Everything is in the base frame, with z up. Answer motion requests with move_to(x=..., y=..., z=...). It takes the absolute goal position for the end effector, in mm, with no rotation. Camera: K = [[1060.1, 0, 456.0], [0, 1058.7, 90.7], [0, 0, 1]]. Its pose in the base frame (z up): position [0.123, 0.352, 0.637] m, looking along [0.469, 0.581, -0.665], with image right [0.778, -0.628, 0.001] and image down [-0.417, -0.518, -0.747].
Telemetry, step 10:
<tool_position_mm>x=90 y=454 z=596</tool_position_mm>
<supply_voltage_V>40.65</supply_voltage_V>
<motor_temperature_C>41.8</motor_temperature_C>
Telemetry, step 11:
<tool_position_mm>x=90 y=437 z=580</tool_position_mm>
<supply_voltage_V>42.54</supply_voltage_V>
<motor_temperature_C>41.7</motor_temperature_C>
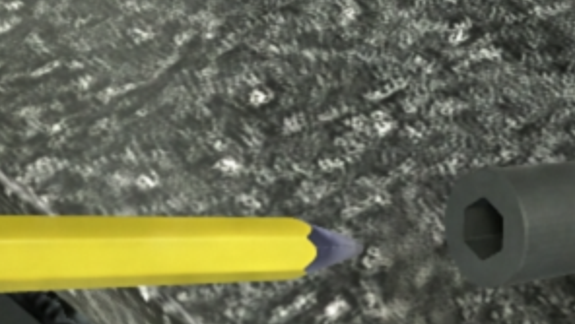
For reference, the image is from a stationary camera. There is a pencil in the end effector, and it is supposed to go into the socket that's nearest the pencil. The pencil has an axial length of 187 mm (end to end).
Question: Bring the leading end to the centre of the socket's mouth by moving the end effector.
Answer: move_to(x=107, y=432, z=576)
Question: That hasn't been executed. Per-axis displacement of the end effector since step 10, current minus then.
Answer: x=0 y=-17 z=-16
